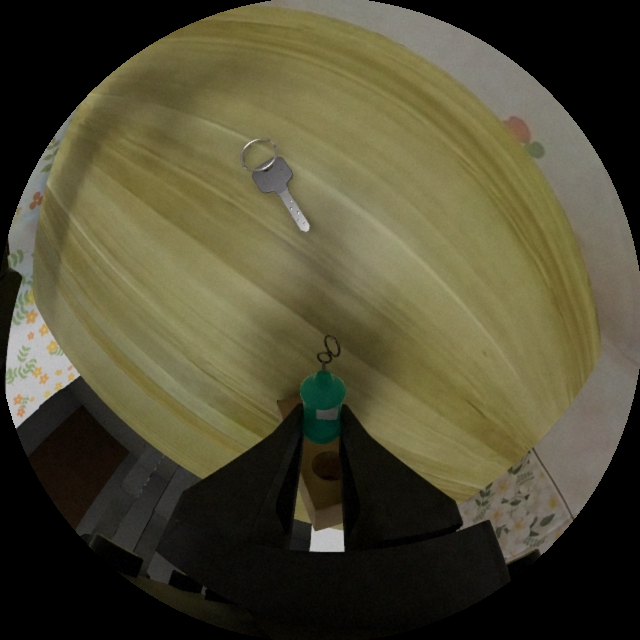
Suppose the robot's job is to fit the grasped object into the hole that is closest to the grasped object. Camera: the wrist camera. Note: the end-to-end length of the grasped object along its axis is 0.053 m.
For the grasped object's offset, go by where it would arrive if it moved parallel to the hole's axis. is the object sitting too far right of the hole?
no
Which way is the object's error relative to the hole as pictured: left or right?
Left
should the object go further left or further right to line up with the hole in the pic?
further right
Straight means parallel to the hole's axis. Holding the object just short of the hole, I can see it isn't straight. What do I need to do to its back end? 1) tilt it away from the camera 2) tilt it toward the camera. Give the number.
1
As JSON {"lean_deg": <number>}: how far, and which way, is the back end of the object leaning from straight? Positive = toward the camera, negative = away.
{"lean_deg": 15}
